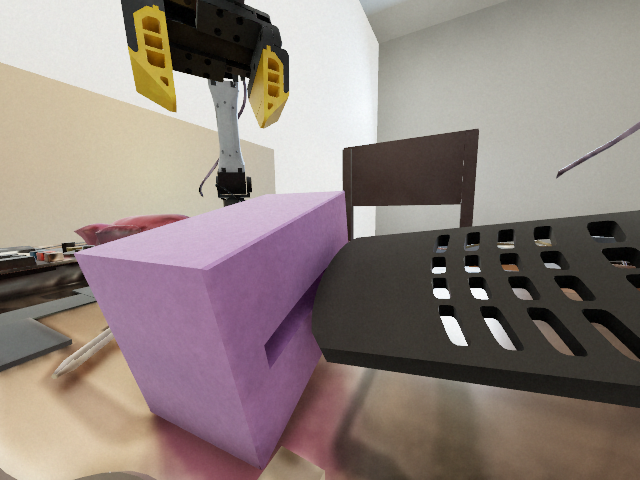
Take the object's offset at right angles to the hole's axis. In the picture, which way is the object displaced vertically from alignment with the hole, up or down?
Up
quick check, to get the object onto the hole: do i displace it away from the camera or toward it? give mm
toward the camera, 3.2 mm
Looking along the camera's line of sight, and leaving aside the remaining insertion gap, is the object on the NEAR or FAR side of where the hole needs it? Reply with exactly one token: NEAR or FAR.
FAR
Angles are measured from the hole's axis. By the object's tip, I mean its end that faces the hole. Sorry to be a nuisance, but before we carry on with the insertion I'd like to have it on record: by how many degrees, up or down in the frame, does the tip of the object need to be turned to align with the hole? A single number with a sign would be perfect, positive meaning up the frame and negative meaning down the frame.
+7°
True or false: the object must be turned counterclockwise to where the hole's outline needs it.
False
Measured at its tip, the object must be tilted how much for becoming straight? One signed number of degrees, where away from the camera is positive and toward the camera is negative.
-4°
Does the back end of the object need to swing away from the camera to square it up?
Yes
